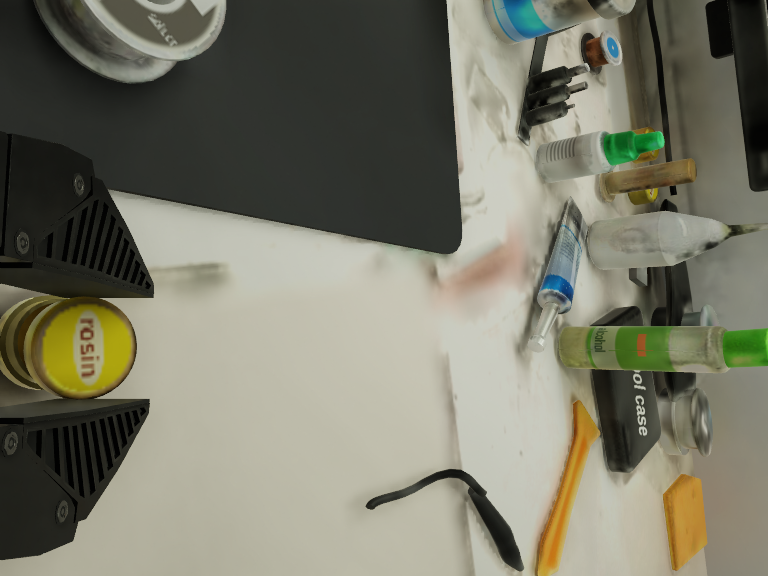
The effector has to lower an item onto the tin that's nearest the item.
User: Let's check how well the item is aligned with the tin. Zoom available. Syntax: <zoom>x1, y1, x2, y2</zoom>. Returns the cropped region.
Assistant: <zoom>0, 240, 200, 440</zoom>
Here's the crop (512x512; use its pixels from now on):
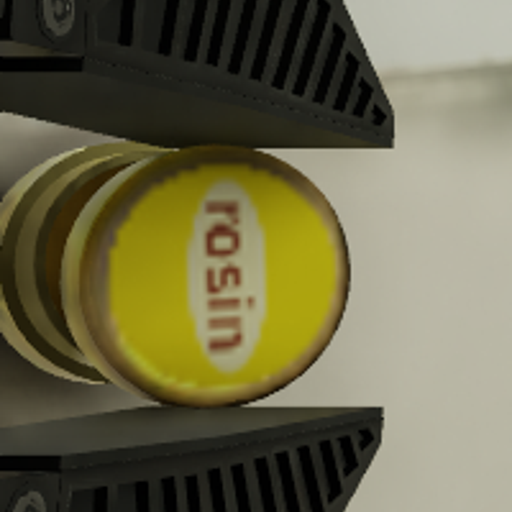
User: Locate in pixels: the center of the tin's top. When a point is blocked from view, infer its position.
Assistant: (153, 260)
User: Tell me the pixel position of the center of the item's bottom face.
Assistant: (200, 276)
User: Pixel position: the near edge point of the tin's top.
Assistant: (33, 267)
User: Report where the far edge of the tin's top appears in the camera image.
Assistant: (262, 254)
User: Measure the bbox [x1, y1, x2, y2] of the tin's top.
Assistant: [33, 149, 262, 372]
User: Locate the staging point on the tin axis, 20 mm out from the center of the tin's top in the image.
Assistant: (224, 255)
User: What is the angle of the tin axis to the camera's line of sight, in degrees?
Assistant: 22°
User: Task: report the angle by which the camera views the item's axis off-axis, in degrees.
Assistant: 19°
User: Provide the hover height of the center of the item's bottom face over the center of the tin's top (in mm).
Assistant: 13.0 mm
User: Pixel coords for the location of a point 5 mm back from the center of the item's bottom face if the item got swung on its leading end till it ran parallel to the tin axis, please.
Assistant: (219, 275)
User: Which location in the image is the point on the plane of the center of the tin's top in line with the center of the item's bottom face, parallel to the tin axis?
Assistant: (155, 278)
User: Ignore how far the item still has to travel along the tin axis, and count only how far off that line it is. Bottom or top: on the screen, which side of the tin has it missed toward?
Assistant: bottom
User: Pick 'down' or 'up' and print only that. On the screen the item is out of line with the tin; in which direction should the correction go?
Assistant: up
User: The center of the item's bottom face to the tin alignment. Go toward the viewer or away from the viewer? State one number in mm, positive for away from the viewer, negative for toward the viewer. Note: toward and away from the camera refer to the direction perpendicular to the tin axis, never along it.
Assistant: -0.2
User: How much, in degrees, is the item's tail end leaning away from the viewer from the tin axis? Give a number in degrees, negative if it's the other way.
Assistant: -4
